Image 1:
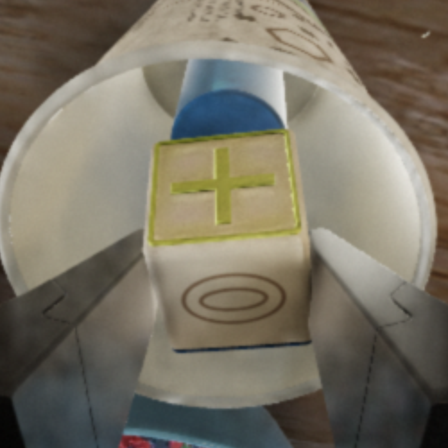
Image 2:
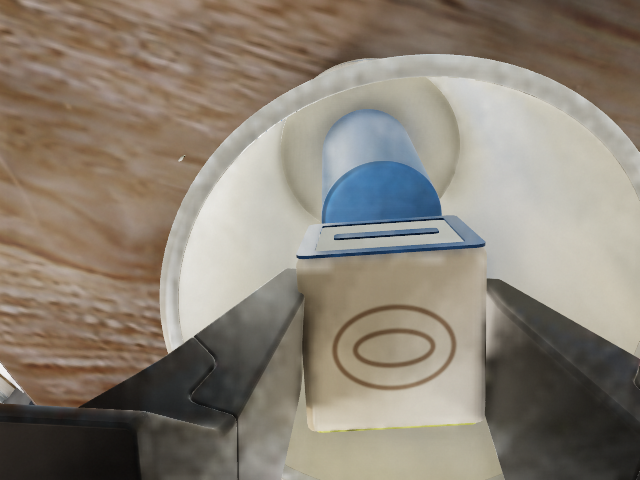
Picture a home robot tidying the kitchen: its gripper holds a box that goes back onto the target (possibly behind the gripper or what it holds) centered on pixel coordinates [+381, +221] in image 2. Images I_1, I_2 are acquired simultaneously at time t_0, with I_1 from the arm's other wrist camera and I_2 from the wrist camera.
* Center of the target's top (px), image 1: [229, 145]
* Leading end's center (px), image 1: [230, 188]
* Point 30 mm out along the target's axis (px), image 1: [223, 211]
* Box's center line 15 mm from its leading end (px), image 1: [229, 238]
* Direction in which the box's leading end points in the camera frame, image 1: [0.08, -0.63, 0.77]
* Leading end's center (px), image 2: [384, 292]
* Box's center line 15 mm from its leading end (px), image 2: [391, 319]
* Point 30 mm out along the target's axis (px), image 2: [394, 277]
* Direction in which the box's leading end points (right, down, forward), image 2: [0.02, -0.24, 0.97]
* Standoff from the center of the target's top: 28.0 mm
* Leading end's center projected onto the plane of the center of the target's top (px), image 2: [373, 237]
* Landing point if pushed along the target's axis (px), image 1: [235, 128]

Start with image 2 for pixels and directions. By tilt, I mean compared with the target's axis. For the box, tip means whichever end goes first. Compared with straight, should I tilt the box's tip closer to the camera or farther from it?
Closer to the camera.

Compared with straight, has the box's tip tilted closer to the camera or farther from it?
Farther from the camera.

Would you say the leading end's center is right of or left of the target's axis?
Left

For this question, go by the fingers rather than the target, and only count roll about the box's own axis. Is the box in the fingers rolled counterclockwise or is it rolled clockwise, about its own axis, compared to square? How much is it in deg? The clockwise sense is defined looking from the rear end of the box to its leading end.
6° counterclockwise

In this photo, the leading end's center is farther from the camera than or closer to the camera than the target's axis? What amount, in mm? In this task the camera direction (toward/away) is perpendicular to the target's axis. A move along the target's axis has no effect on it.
3.9 mm farther

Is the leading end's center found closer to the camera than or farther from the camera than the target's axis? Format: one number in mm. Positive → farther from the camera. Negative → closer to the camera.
3.9
